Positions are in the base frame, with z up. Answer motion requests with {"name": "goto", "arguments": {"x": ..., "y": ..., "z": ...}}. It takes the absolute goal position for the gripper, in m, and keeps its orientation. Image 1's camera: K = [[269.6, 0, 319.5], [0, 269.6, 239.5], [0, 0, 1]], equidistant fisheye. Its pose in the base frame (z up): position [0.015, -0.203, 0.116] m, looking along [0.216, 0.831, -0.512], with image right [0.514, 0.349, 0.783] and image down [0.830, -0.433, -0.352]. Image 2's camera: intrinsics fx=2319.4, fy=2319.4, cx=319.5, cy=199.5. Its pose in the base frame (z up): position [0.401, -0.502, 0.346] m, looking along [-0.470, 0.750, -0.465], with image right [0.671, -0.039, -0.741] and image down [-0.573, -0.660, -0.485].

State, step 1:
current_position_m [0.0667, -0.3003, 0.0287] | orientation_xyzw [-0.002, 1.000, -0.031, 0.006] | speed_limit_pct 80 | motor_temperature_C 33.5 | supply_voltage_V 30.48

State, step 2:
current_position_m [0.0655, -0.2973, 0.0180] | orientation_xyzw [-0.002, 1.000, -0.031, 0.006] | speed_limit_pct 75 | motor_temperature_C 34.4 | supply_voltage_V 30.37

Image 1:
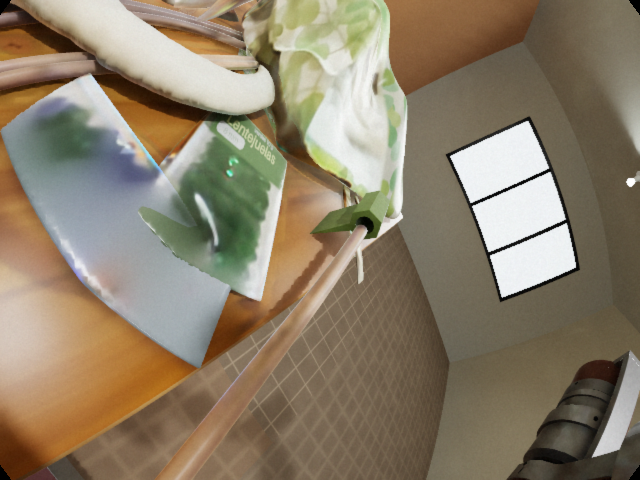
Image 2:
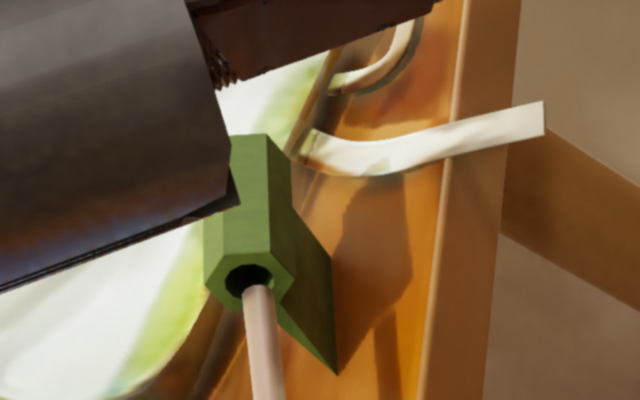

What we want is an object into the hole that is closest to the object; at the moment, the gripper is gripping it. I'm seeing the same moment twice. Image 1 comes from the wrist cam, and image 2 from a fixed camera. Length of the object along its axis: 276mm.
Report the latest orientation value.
[-0.002, 1.000, -0.031, 0.006]

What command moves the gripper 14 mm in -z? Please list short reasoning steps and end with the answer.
Now at [0.0655, -0.2973, 0.0180]
Move by [0.0000, 0.0000, -0.0140]
x: 0.0655 + 0.0000 = 0.0655
y: -0.2973 + 0.0000 = -0.2973
z: 0.0180 - 0.0140 = 0.0040
=> {"name": "goto", "arguments": {"x": 0.0655, "y": -0.2973, "z": 0.0040}}

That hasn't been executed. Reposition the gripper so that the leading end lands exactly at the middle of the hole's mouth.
{"name": "goto", "arguments": {"x": 0.0646, "y": -0.2930, "z": 0.0201}}

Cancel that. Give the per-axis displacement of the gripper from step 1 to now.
[-0.0012, 0.0030, -0.0107]
